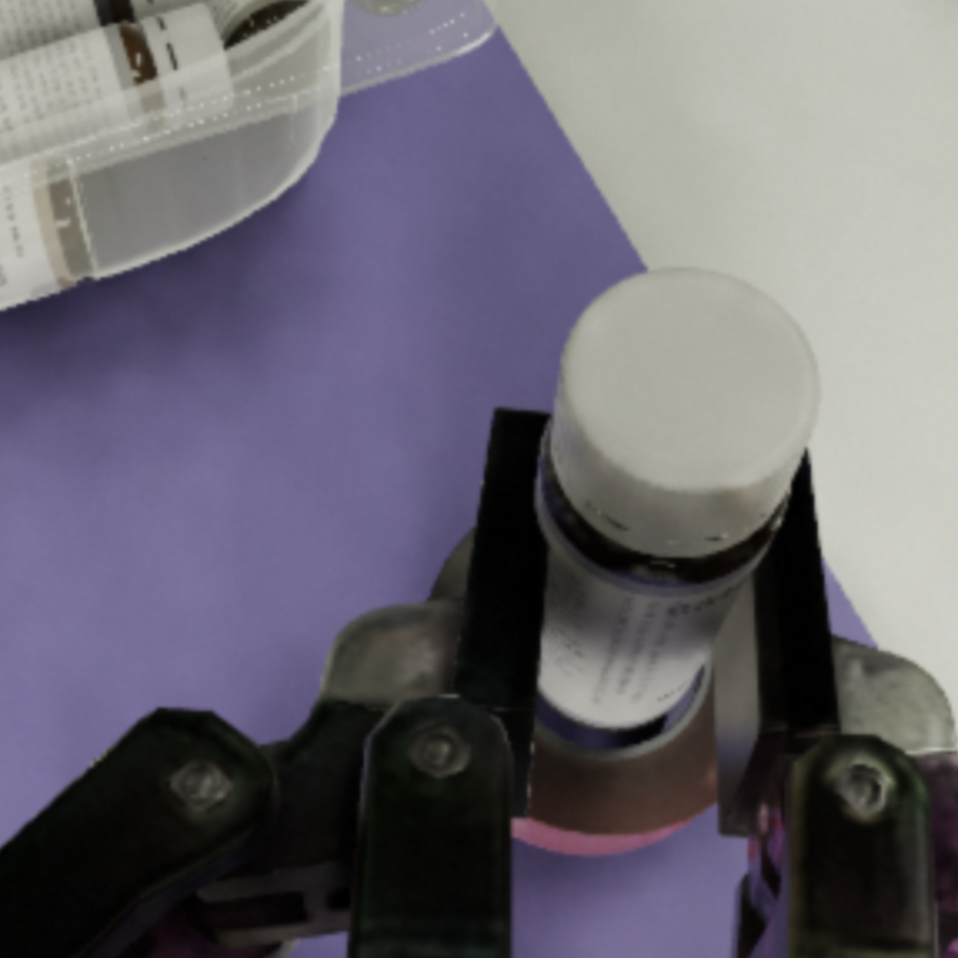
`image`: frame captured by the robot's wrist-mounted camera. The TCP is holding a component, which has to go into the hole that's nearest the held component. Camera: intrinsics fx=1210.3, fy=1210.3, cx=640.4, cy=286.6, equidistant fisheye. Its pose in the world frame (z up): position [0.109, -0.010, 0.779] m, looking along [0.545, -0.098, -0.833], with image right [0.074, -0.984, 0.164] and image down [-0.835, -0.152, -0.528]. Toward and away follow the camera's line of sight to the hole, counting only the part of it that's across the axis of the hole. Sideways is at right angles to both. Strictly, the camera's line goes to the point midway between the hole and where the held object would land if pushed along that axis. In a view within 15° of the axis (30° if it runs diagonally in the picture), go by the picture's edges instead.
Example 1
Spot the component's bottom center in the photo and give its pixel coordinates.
[609, 651]
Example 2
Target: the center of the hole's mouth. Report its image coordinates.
[609, 655]
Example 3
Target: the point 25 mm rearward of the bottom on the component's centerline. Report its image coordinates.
[628, 591]
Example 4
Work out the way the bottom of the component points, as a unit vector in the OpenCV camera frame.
[-0.11, 0.56, 0.82]
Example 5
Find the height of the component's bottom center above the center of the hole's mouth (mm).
2.4 mm
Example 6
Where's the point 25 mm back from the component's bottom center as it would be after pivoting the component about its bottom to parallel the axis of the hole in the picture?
[639, 597]
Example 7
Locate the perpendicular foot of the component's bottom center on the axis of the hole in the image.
[611, 650]
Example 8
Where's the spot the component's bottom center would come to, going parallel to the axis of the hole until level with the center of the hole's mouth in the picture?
[607, 656]
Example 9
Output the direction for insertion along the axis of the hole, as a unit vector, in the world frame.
[0.00, 0.00, -1.00]
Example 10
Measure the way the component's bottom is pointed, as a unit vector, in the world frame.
[-0.03, -0.06, -1.00]
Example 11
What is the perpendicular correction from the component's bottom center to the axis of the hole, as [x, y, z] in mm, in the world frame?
[0.2, -0.2, 0.0]
